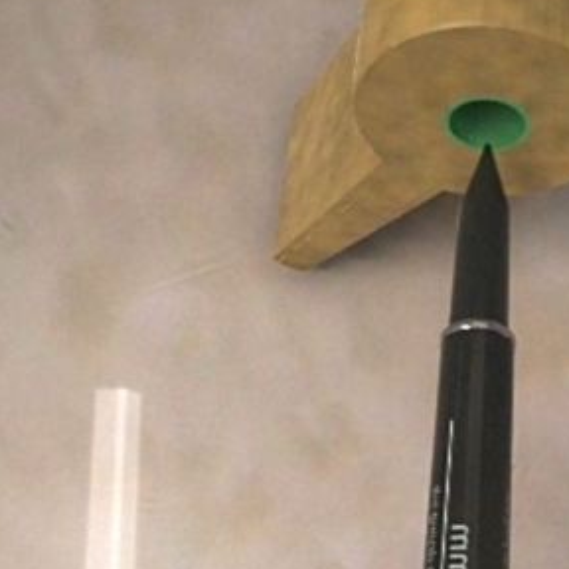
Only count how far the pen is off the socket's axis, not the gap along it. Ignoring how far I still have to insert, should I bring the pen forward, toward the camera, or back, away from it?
I should bring it back.
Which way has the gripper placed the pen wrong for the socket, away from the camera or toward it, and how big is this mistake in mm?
Toward the camera, 1.5 mm.
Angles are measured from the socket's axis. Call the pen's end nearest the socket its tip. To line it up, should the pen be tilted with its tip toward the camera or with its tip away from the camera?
Tilt it 12° with its tip toward the camera.
